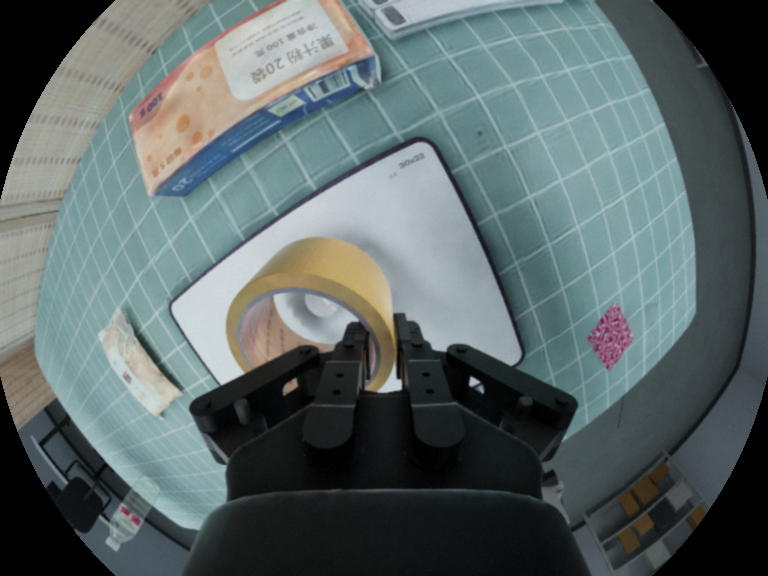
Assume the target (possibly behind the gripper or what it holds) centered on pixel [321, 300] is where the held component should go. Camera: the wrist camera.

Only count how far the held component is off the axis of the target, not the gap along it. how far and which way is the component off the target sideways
6.0 mm right
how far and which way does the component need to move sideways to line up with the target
6.0 mm left
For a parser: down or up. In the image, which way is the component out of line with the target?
up
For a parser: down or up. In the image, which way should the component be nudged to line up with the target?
down
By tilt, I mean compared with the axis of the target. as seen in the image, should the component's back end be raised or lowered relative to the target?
it should be raised.
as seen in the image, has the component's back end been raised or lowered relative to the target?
it's been lowered.
